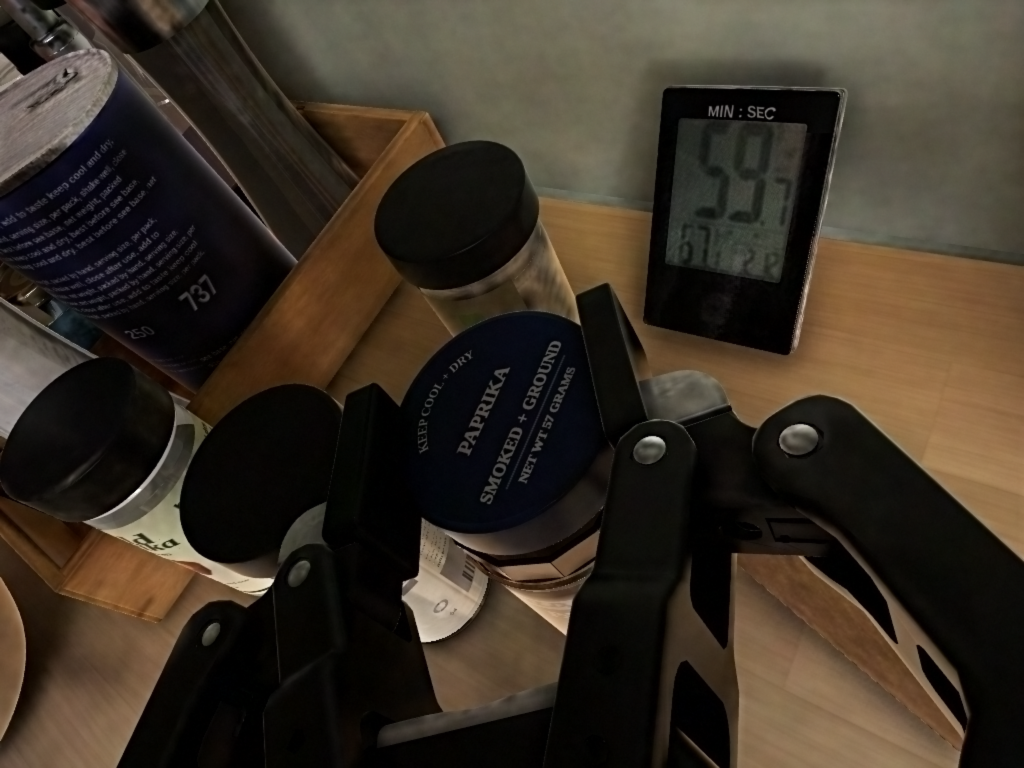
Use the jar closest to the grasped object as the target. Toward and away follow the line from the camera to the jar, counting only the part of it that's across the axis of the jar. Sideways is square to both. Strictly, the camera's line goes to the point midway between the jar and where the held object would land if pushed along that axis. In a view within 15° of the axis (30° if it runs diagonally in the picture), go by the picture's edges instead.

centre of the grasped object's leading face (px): (521, 439)
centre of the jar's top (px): (525, 468)
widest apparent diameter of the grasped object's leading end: 234 px
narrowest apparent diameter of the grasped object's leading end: 189 px
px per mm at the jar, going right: 4.6
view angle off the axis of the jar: 32°
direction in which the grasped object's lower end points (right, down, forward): [0.44, 0.48, 0.76]
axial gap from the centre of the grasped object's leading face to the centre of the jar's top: 5.8 mm
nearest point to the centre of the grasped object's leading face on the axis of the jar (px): (516, 456)
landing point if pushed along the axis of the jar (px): (530, 451)
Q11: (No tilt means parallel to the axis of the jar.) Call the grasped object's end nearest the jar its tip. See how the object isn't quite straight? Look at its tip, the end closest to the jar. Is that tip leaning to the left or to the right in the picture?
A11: Right
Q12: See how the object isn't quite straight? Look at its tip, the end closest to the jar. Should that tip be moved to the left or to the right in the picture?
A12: Left
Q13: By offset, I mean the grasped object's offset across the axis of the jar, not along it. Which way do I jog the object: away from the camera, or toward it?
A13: toward
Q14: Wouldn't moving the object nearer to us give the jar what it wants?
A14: Yes
